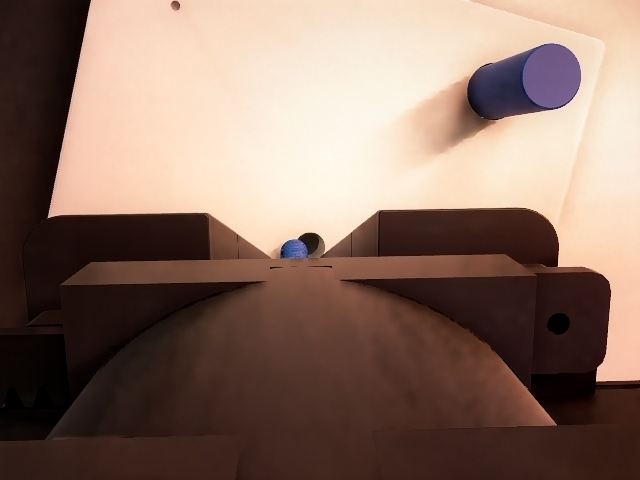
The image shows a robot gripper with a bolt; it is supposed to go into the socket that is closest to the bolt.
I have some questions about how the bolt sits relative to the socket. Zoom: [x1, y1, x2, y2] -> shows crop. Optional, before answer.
[240, 180, 360, 300]
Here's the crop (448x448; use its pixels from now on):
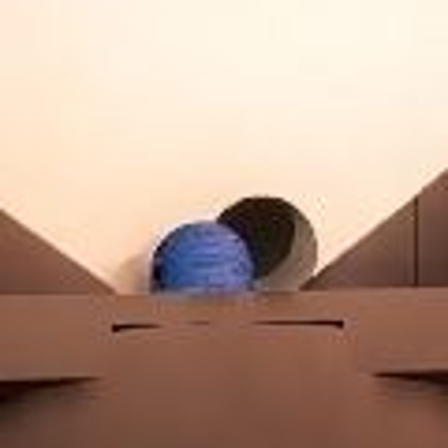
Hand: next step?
Tilt the bolt's rear end 3 degrees right and 12 degrees up in the image, pivoting on its leading end. Shift the bolt 4.9 mm right and 1.0 mm up in the image. Then push it straight in.
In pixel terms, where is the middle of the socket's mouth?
[261, 252]
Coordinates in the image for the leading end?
[201, 269]
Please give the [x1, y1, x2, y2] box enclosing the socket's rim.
[206, 198, 315, 307]
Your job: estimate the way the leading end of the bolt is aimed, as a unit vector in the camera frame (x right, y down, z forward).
[-0.06, -0.33, 0.94]
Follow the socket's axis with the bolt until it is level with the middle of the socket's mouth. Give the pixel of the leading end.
[199, 266]
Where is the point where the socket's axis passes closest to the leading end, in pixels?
[263, 255]
